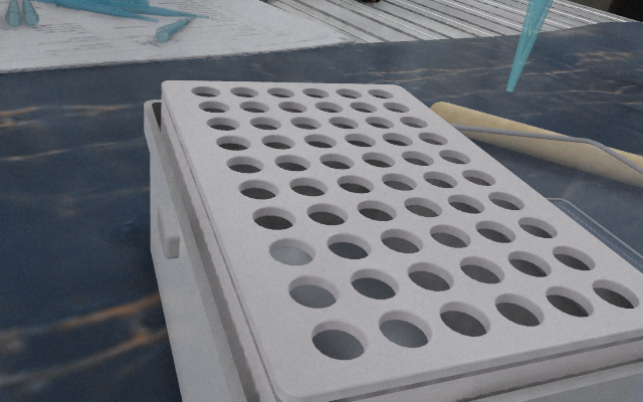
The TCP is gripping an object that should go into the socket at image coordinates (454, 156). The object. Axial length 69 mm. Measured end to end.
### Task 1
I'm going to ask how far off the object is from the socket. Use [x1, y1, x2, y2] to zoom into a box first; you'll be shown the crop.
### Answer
[340, 0, 600, 260]
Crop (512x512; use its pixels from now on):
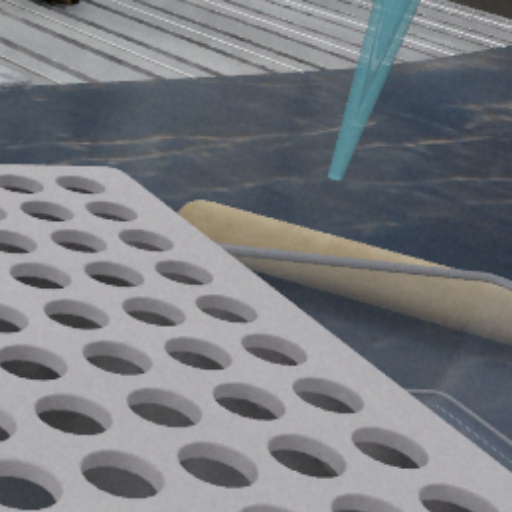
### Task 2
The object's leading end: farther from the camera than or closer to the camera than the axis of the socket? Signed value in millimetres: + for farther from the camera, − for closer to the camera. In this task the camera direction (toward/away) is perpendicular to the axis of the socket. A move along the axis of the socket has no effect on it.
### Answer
-1.9
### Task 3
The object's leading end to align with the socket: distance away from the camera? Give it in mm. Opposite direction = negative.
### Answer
1.9
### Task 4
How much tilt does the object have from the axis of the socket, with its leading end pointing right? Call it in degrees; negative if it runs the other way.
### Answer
-1
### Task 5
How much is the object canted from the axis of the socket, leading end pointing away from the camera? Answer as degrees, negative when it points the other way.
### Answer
2
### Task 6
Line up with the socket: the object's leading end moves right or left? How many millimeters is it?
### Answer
Left, 7.5 mm
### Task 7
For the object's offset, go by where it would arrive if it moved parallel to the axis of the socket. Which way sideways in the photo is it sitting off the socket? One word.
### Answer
right
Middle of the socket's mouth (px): (226, 308)
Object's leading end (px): (334, 177)
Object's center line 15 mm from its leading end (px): (380, 45)
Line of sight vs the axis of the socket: 67 degrees
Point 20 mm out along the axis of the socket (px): (271, 154)
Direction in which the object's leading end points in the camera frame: [-0.15, 0.84, 0.52]
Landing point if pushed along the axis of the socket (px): (285, 330)
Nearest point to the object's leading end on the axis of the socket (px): (270, 157)
